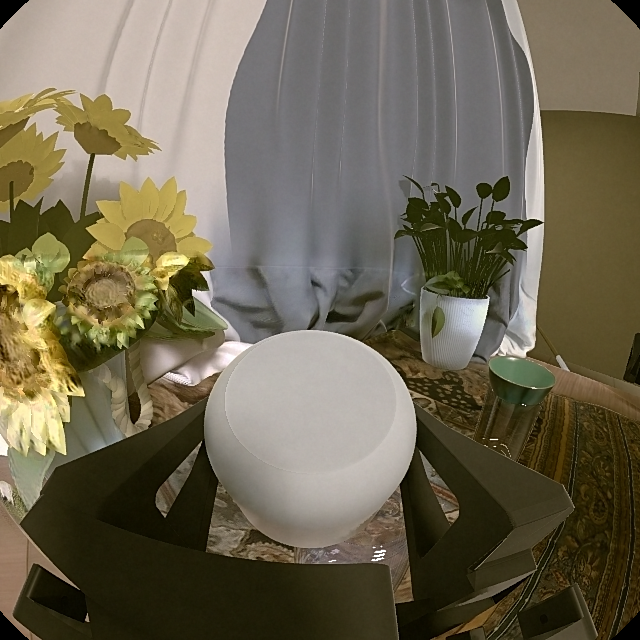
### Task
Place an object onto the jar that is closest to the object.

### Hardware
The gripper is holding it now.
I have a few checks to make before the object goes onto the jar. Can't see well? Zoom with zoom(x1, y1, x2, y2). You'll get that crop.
zoom(20, 200, 410, 590)
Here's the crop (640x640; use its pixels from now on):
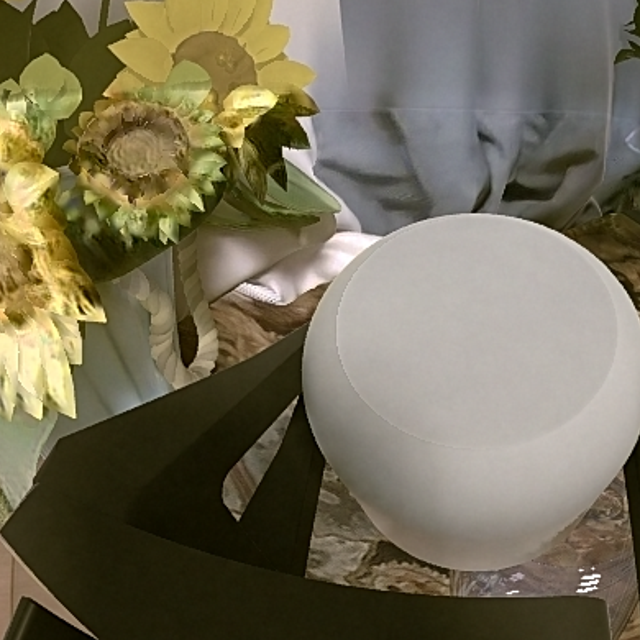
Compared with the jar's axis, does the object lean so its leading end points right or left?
left
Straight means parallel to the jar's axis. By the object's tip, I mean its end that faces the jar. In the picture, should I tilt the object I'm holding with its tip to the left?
No
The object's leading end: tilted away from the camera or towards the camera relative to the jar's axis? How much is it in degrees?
away, 25 degrees
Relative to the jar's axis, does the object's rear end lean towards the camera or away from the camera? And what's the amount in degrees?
towards, 25 degrees
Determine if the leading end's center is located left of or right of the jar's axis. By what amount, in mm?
left, 28 mm
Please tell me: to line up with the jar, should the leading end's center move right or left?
right
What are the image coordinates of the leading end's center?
(475, 448)
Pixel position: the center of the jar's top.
(566, 492)
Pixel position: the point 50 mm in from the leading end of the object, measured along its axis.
(476, 363)
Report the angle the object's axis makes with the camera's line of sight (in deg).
19 degrees
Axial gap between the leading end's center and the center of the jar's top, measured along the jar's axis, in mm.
18 mm
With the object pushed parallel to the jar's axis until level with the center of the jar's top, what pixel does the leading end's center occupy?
(474, 488)
